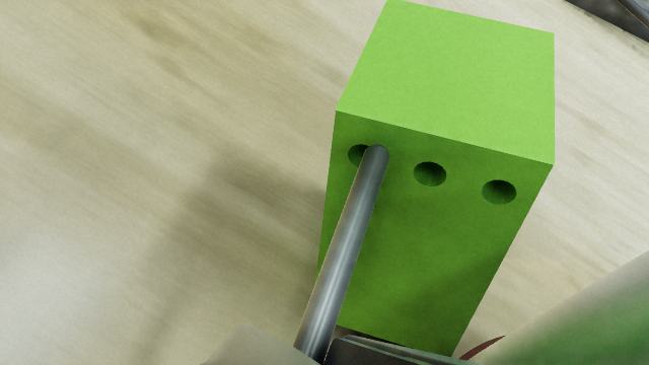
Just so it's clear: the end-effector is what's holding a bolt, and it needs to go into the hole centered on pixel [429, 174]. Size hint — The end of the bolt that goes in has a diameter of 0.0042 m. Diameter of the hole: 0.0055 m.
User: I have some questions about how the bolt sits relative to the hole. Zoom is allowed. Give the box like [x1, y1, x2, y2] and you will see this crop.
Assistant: [250, 30, 540, 320]
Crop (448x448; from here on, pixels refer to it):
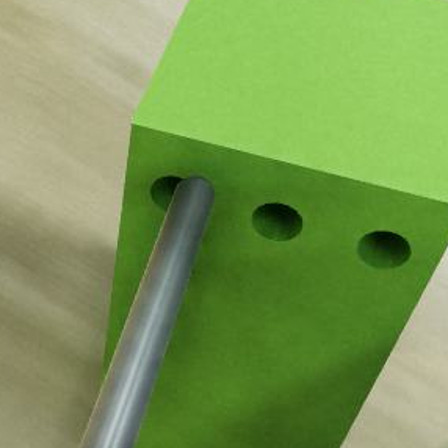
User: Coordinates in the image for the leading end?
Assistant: [198, 186]
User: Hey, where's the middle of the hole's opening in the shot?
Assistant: [277, 222]
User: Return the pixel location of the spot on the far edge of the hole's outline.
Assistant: [270, 240]
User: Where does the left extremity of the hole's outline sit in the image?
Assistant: [251, 215]
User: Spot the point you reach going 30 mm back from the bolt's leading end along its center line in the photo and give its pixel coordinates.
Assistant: [113, 428]
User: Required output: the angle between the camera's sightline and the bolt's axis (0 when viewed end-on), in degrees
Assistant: 45°
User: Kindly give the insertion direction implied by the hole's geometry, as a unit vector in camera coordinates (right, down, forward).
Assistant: [0.29, -0.67, 0.68]
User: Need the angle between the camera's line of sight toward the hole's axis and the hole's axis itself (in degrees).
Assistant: 43°
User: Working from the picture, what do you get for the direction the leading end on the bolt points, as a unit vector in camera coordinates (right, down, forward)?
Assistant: [0.30, -0.71, 0.64]
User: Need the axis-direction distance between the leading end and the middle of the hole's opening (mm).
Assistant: 1.1 mm
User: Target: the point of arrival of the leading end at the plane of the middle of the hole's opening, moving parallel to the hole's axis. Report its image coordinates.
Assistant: [200, 179]
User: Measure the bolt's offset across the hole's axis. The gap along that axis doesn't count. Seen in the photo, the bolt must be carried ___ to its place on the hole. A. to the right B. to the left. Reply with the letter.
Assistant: A
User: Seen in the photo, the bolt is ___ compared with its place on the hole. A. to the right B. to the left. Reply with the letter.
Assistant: B
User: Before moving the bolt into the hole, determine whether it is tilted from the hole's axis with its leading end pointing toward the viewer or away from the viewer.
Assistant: toward
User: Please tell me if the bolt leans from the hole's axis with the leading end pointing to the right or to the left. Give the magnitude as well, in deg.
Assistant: 0°
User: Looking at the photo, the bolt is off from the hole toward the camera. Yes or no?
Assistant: Yes
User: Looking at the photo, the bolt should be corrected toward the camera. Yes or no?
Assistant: No
